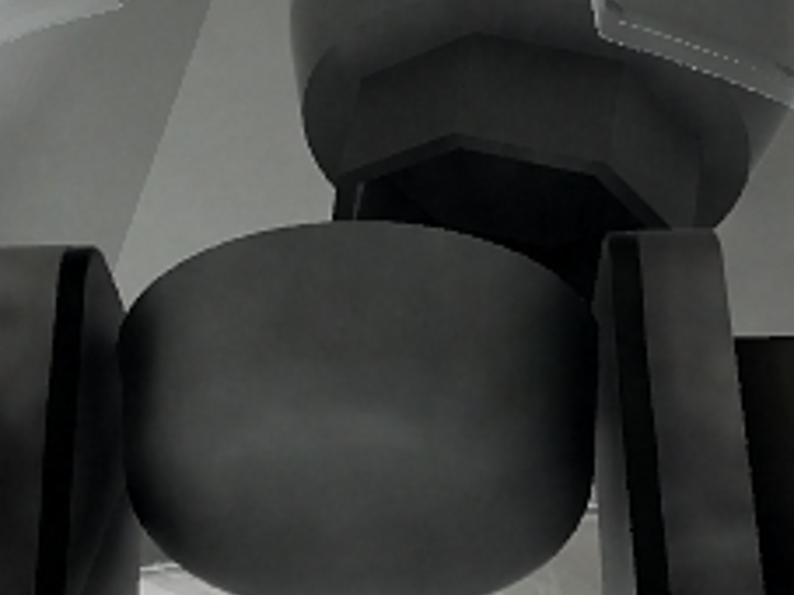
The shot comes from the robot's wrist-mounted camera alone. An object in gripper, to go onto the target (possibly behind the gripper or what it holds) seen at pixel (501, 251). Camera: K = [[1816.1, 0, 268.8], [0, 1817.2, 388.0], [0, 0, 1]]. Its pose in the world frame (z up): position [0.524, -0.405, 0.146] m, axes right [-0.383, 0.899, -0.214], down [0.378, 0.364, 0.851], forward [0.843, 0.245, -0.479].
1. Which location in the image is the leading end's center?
(358, 366)

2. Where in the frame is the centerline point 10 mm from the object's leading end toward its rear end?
(357, 504)

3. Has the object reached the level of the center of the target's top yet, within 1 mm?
no

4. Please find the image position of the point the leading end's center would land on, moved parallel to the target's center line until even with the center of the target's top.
(390, 221)

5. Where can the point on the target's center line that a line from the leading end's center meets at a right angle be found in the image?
(473, 398)

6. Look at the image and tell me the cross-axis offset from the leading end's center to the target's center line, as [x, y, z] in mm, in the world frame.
[-1.9, 7.5, 0.0]

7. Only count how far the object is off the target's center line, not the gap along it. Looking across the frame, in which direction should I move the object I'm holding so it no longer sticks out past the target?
To the right.

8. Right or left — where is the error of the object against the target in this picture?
Left

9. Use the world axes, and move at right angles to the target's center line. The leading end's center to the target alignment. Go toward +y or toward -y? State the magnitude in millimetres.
+y, 7.5 mm

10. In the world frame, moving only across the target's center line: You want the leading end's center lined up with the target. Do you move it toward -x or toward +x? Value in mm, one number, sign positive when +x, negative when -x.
-1.9

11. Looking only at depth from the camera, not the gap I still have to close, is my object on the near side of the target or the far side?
It's on the near side.

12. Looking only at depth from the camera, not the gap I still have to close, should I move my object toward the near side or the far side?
Toward the far side.

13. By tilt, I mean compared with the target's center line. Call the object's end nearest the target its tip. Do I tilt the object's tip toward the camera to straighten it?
Yes.

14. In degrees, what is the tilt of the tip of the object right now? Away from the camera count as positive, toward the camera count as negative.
+3°
